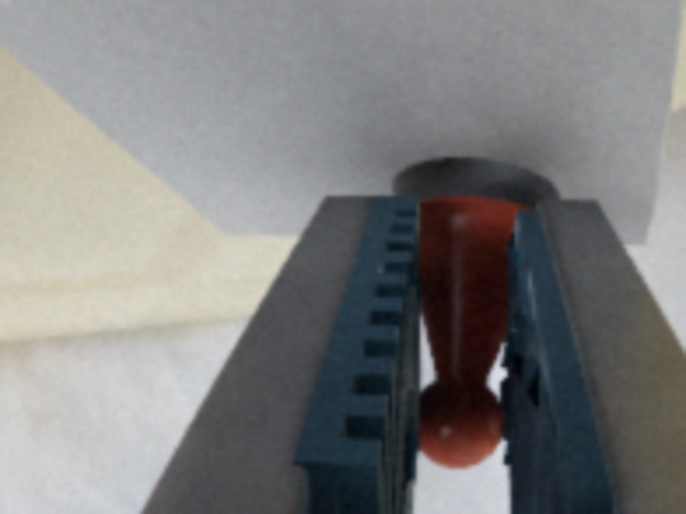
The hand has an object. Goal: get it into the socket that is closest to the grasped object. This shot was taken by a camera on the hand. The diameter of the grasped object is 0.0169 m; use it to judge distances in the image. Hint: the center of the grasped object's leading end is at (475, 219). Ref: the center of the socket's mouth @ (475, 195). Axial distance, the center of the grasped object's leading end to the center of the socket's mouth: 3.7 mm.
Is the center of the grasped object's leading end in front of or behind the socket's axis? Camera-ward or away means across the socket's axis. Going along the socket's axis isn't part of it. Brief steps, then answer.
Leading end at (475, 219), socket at (475, 195)
Gap along the axis ≈ 3.7 mm
Pushed straight in, it lands at (478, 187)
Its miss has a component of 7.4 px toward the viewer
Scale that way ≈ 3.66 px/mm
Offset = 7.4 / 3.66 = 2.0 mm
Answer: In front

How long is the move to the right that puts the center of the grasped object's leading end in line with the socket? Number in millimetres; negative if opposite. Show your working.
Leading end at (475, 219), socket at (475, 195)
Gap along the axis ≈ 3.7 mm
Pushed straight in, it lands at (478, 187)
Its miss has a component of 2.2 px to the right
Scale that way ≈ 9.15 px/mm
Offset = 2.2 / 9.15 = 0.2 mm
Answer: -0.2

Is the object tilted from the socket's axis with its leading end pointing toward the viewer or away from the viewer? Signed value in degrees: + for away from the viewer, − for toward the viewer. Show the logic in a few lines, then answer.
If it were straight, the object would be seen about 68° from end-on
It's seen about 74° from end-on
Its tail end leans 74 - 68 = 6° away from the viewer, so its leading end points toward the viewer
Answer: -6

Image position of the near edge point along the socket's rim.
(478, 157)

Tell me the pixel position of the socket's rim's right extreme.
(559, 203)

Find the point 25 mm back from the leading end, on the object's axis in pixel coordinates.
(454, 455)

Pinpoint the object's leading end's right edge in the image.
(555, 226)

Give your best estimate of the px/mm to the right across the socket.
9.1

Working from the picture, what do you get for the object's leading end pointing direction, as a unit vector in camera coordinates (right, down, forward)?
[0.10, -0.98, 0.15]

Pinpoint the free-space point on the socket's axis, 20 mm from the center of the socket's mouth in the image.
(459, 373)

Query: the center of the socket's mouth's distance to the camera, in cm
8.6 cm

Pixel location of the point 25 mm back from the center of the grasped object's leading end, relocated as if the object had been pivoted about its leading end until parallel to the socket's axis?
(453, 455)

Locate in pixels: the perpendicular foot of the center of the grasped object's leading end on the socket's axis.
(473, 225)
